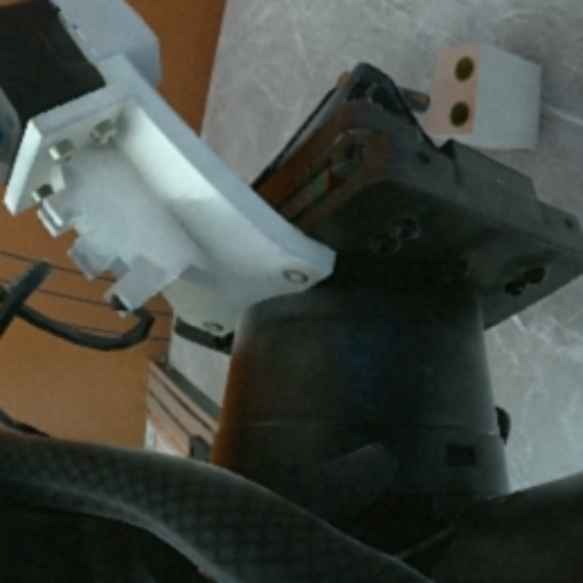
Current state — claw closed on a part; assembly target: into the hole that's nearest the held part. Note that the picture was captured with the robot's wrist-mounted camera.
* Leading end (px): (422, 103)
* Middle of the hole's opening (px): (459, 114)
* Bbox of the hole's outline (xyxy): [450, 102, 468, 125]
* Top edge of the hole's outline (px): (462, 102)
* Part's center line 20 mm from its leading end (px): (388, 95)
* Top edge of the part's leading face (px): (425, 91)
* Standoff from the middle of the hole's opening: 24 mm
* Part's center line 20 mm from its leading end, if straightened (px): (387, 92)
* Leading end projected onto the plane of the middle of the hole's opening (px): (459, 113)
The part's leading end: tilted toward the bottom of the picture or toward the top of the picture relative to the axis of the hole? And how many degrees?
2 deg up
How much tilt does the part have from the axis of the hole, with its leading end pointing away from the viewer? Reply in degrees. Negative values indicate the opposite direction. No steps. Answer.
4
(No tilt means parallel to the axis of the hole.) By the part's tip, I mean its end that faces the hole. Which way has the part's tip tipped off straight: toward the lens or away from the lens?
Away from the lens, by 4°.
